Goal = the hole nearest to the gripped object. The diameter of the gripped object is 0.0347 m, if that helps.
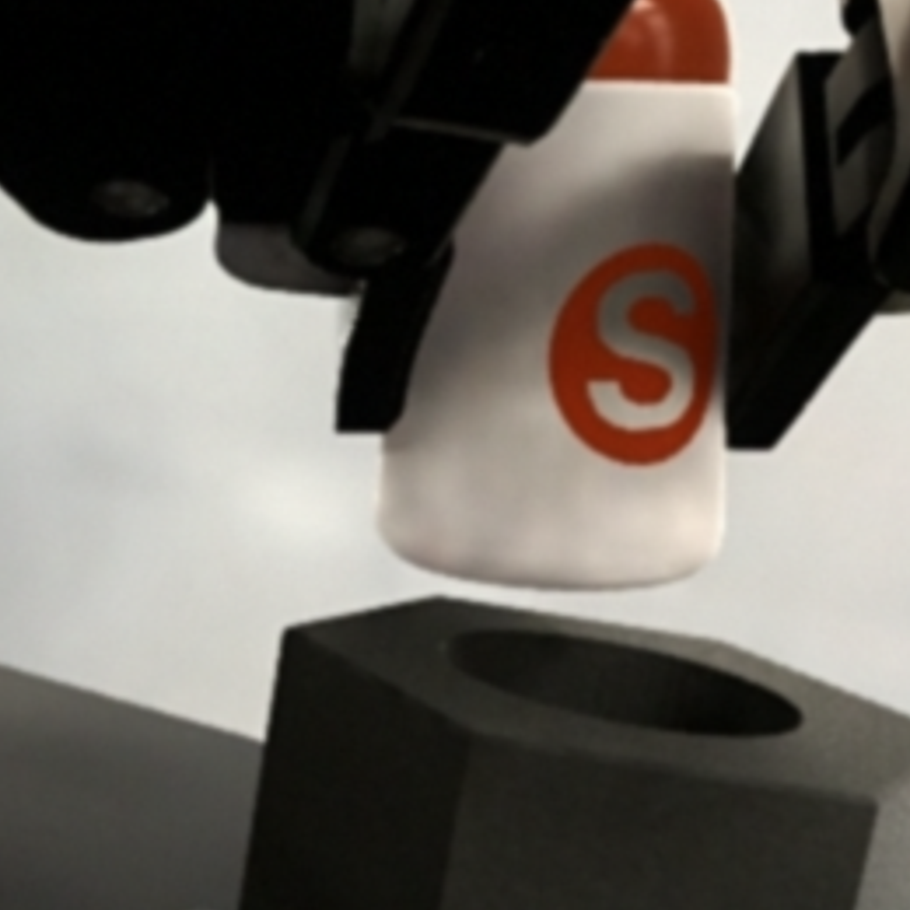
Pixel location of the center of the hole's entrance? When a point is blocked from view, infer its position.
[617, 678]

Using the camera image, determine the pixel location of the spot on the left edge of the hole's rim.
[441, 643]

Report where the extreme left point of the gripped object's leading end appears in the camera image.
[382, 543]

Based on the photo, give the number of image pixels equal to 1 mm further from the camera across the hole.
2.2

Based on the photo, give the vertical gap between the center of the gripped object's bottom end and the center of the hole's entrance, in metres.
0.0107

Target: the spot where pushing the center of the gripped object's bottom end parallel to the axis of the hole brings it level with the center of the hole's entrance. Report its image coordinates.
[523, 656]

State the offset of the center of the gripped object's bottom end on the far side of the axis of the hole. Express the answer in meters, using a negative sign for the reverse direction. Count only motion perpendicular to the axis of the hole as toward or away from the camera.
0.0018

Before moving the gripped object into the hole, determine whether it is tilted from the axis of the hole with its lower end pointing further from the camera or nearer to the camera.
Further

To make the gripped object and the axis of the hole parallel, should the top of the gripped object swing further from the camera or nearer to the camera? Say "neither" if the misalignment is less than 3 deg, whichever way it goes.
Further

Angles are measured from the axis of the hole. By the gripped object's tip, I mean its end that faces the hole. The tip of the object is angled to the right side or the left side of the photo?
It is angled to the right side.

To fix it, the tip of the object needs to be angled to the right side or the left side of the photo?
It needs to be angled to the left side.
